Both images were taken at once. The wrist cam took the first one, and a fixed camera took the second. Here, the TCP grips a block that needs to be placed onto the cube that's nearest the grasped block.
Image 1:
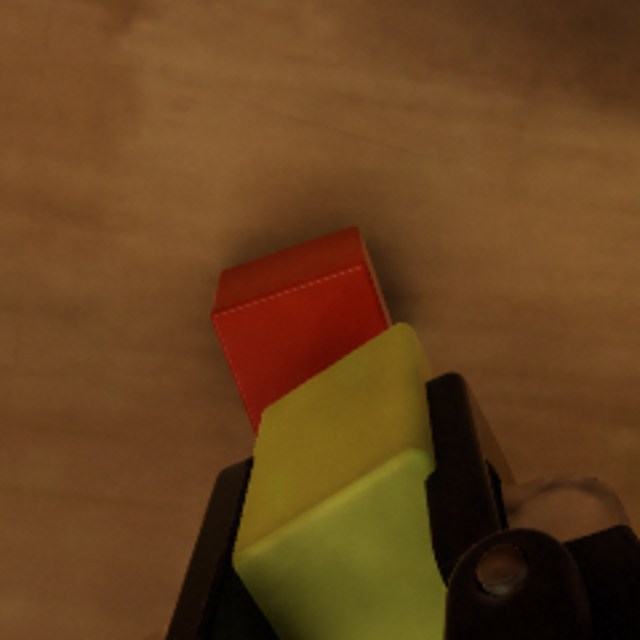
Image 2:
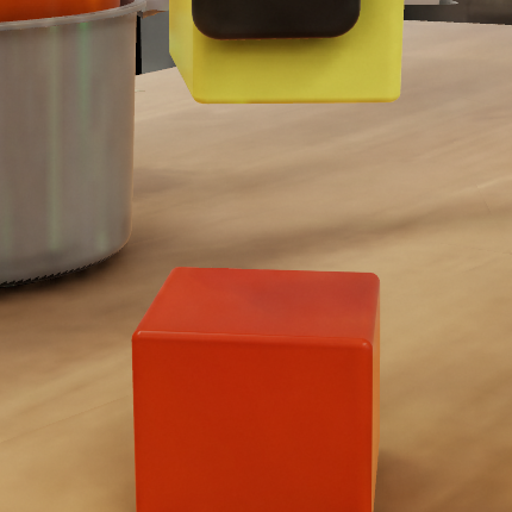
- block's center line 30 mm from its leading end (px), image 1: [372, 573]

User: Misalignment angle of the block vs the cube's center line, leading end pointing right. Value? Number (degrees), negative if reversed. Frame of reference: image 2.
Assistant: -2.2

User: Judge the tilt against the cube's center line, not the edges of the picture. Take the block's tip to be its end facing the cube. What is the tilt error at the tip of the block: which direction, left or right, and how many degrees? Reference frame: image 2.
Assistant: Left, 2.2°
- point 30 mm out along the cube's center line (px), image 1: [318, 438]

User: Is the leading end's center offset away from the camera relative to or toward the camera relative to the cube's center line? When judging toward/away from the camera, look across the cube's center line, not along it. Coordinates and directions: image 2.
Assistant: away

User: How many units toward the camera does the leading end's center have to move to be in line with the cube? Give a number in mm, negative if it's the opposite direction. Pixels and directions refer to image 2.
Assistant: 7.9

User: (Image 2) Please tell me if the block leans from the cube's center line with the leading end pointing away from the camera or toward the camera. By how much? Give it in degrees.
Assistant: away, 6.7 degrees

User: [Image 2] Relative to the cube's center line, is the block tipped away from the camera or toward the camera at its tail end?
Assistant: toward
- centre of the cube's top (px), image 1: [313, 361]
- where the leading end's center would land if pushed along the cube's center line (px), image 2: [281, 282]
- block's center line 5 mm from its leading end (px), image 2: [278, 46]
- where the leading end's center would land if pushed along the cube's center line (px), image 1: [355, 356]
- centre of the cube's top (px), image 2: [261, 298]
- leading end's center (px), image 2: [277, 79]
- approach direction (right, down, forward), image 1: [-0.07, -0.16, 0.98]
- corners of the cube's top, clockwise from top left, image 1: [206, 316], [365, 259], [416, 404], [263, 459]
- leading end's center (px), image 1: [370, 434]

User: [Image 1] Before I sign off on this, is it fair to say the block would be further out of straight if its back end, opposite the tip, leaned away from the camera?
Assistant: Yes

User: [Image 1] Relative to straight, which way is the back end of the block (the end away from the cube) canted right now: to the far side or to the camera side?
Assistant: Far side
